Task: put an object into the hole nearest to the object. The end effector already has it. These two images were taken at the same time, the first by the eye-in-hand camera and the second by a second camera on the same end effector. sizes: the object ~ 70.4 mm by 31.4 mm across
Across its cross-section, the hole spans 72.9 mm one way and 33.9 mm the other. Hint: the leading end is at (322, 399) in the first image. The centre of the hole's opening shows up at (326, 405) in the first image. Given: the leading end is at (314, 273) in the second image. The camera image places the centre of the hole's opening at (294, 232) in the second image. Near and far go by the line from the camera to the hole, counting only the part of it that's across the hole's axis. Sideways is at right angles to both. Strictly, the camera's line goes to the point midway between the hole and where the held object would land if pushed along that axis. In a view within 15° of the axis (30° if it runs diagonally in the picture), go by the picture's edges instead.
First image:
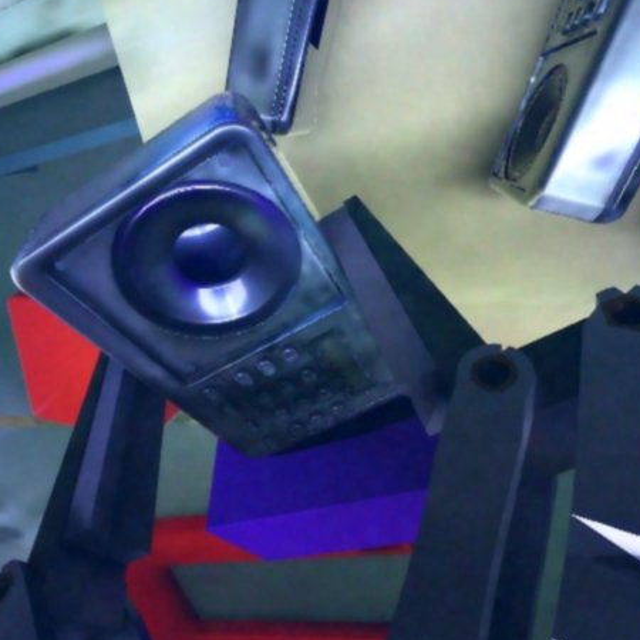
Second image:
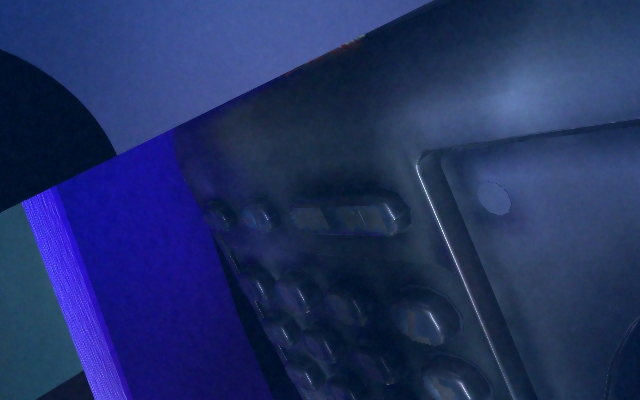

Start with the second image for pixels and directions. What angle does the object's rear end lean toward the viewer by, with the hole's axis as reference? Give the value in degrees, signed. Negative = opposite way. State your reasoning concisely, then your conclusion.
Leading end at (314, 273)
50 mm back along its center line: (576, 309)
If it were straight, that would be at (571, 306)
The difference has a component of 4.8 px away from the viewer
At about 5.82 px/mm, that's 4.8 / 5.82 = 0.8 mm
Its rear end leans asin(0.8 / 50) = 1° that way, so its leading end points toward the viewer
Answer: -1
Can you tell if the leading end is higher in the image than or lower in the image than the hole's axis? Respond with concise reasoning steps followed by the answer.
Leading end at (314, 273), hole at (294, 232)
Gap along the axis ≈ 14.9 mm
Pushed straight in, it lands at (274, 268)
Its miss has a component of 37.0 px toward the bottom of the picture
Scale that way ≈ 4.99 px/mm
Offset = 37.0 / 4.99 = 7.4 mm
Answer: Lower
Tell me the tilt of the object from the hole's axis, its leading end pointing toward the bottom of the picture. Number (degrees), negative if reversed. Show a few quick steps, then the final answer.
Leading end at (314, 273)
50 mm back along its center line: (576, 309)
If it were straight, that would be at (571, 306)
The difference has a component of 2.7 px toward the bottom of the picture
At about 9.75 px/mm, that's 2.7 / 9.75 = 0.3 mm
Its rear end leans asin(0.3 / 50) = 0° that way
Answer: 0
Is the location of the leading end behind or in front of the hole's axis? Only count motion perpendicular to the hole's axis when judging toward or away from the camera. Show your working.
The second image: leading end at (314, 273), hole at (294, 232)
The first image: leading end at (322, 399), hole at (326, 405)
Let g be the gap along the axis, d the offset away from the second image's camera, and s the offset downward in the second image
s ≈ 7.4 mm
In the second image it looks 3.6 mm out along the axis: 0.5 g + 0.86 d - 0.05 s = 3.6
In the first image it looks 0.4 mm across the axis (right is positive): 0.86 d + 0.51 s = 0.4
Solving: g = 14.7 mm, d = -3.9 mm
Answer: In front
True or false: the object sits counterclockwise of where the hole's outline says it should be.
True.
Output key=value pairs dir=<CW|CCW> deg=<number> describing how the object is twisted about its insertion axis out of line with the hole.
dir=CCW deg=11
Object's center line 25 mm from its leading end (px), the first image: (290, 364)
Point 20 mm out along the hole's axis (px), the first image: (303, 381)
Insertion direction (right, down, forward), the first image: [0.52, 0.64, 0.57]
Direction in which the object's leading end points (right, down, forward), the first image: [0.51, 0.65, 0.56]
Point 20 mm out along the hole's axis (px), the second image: (352, 233)
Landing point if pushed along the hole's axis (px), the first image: (338, 416)
